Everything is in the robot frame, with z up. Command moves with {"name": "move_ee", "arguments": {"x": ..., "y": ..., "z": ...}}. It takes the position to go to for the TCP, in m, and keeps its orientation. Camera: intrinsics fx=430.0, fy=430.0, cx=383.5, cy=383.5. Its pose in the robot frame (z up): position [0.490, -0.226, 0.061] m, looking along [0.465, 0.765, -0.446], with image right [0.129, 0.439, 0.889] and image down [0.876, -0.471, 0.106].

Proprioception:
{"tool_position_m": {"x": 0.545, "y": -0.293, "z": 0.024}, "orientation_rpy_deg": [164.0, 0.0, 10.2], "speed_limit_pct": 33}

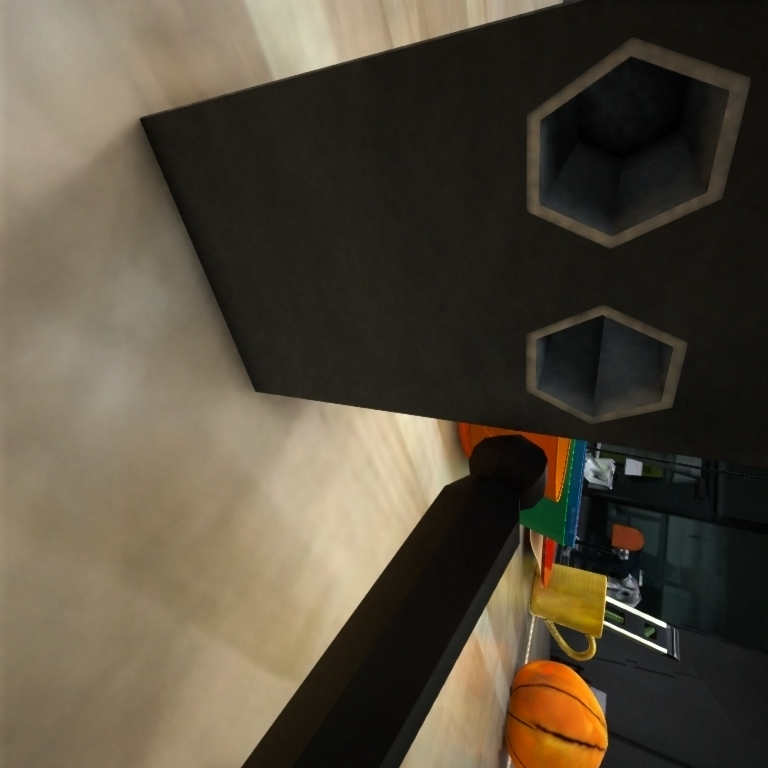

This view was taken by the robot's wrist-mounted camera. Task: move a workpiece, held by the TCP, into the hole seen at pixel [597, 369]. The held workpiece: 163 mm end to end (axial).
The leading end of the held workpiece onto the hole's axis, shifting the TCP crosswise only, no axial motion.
{"name": "move_ee", "arguments": {"x": 0.537, "y": -0.294, "z": 0.032}}
